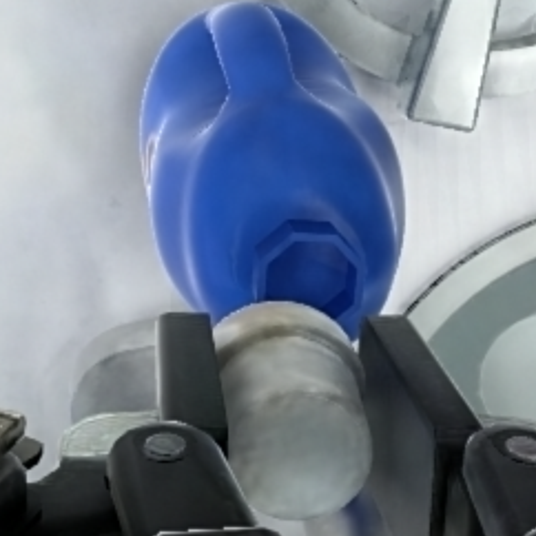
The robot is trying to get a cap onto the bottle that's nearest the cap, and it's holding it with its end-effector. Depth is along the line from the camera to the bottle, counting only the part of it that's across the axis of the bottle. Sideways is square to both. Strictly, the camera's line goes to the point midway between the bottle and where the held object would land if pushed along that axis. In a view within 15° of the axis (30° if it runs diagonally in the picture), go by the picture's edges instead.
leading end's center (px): (274, 377)
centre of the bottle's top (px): (311, 284)
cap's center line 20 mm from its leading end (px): (295, 443)
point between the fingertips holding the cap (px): (279, 377)
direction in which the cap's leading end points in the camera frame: [-0.01, -0.22, 0.98]
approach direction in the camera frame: [0.00, -0.22, 0.98]
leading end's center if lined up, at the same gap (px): (345, 360)
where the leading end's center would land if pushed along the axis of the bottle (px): (251, 300)
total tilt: 0°
